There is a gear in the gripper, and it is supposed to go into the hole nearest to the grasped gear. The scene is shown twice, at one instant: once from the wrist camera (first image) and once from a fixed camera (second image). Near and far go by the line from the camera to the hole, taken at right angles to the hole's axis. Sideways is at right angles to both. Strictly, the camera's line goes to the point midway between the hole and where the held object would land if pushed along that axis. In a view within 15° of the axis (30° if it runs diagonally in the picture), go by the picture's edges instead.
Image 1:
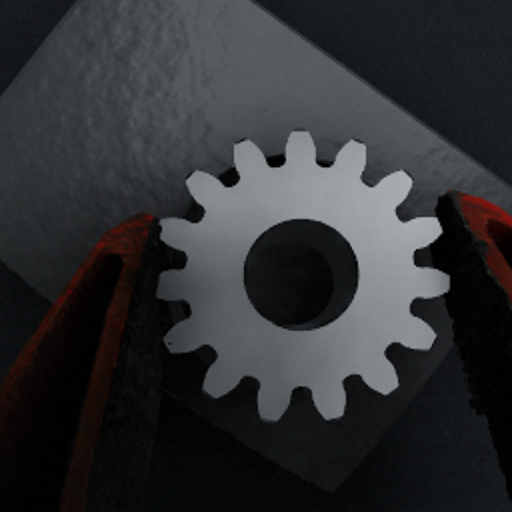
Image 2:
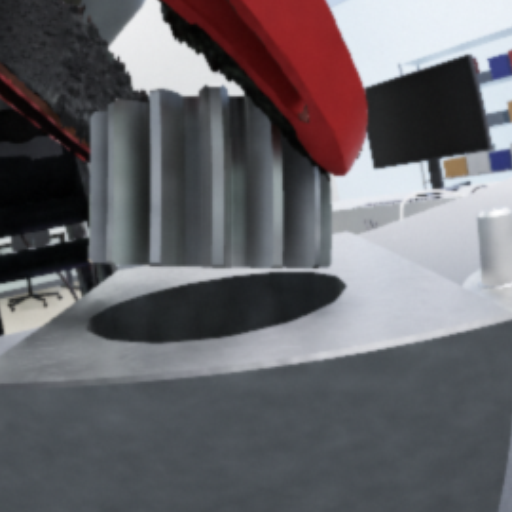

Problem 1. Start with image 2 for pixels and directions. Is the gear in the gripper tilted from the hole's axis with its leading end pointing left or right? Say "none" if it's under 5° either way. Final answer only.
left

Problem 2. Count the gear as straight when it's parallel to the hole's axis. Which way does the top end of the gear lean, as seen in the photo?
Right

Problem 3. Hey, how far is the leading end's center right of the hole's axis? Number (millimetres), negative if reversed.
-0.2

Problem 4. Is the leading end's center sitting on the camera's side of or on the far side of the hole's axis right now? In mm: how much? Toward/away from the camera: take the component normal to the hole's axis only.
camera's side, 0.3 mm

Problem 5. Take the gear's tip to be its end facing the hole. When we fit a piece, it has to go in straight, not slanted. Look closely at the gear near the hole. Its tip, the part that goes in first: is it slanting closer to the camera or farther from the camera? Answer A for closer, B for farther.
A

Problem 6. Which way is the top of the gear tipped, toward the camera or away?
away

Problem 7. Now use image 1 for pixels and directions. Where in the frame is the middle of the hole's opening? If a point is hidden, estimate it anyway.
(287, 276)

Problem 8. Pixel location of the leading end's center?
(290, 283)

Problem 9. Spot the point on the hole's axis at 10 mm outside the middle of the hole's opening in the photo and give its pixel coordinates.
(291, 285)

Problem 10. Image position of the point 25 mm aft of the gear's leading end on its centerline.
(301, 274)

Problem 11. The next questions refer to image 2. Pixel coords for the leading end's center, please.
(209, 265)

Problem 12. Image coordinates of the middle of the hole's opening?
(215, 301)

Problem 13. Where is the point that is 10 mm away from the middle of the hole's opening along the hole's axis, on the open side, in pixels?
(207, 245)

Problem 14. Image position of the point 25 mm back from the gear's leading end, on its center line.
(208, 122)

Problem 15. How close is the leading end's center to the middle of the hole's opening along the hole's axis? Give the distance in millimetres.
6.6 mm

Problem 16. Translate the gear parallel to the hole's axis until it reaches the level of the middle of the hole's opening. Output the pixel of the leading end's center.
(214, 302)

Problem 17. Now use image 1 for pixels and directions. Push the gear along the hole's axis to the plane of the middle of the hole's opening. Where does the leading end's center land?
(288, 277)

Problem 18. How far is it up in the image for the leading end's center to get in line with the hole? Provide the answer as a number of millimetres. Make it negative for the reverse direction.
0.3

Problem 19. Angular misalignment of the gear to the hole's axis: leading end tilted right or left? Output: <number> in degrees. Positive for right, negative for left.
0
